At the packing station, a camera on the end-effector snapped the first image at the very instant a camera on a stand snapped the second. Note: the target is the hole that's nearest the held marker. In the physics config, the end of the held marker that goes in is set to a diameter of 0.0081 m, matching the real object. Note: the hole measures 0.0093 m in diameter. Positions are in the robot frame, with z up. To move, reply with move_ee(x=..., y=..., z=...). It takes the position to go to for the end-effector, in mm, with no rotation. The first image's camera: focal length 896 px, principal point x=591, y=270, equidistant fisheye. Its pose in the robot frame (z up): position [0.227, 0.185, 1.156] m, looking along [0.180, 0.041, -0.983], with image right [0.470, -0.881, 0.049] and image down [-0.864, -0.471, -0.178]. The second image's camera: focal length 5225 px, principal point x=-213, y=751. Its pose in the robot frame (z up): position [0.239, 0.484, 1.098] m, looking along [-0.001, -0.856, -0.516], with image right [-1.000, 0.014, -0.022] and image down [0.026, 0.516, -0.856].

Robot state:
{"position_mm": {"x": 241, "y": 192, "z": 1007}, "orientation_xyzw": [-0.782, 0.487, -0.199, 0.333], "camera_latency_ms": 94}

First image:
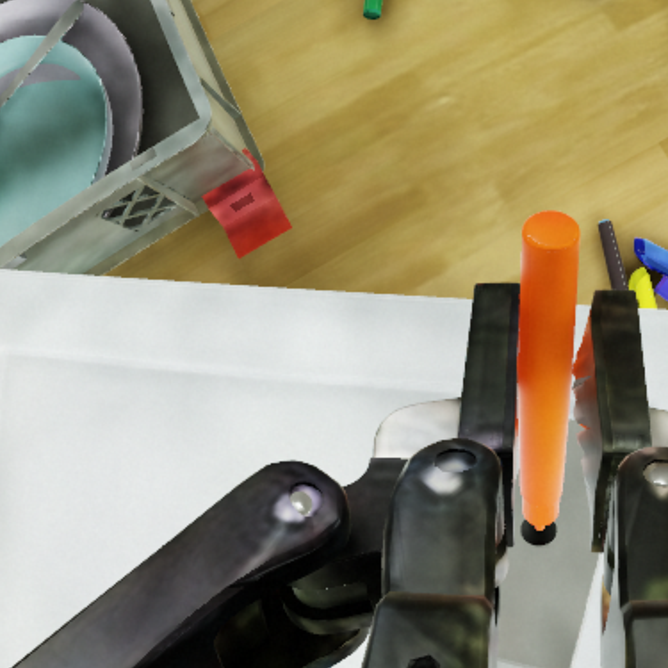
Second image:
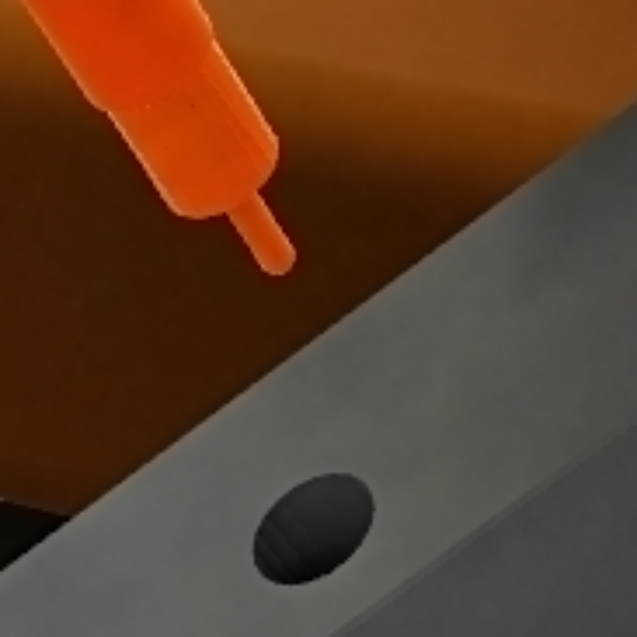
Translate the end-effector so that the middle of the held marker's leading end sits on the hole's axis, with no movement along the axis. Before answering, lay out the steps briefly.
Now at {"x": 241, "y": 192, "z": 1007}
Move by {"x": 7, "y": 4, "z": -5}
x: 241 + 7 = 248
y: 192 + 4 = 196
z: 1007 - 5 = 1002
Answer: move_ee(x=248, y=196, z=1002)
